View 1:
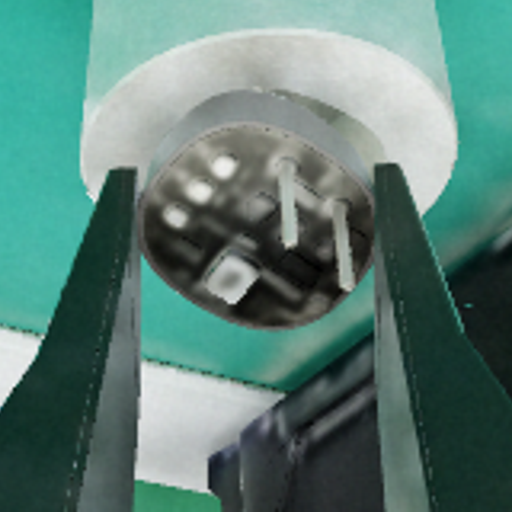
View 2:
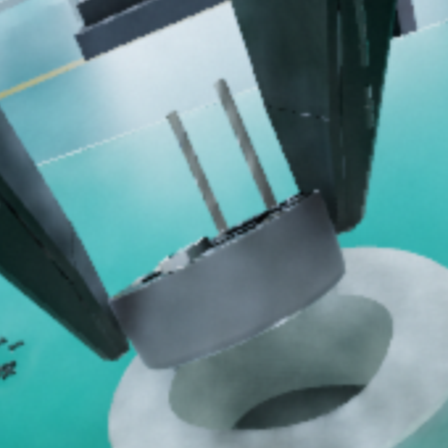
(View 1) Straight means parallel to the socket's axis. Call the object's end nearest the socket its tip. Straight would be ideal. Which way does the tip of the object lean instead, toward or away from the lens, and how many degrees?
Away from the lens, 22.8°

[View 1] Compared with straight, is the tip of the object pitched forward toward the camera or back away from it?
The tip is pitched back away from the camera.

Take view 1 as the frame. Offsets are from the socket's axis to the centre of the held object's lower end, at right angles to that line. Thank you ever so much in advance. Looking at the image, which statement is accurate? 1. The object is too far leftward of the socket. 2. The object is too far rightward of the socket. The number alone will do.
1

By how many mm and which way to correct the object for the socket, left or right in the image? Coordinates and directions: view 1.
1.6 mm right

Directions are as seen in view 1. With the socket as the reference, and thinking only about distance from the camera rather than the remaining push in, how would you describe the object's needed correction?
Further from the camera
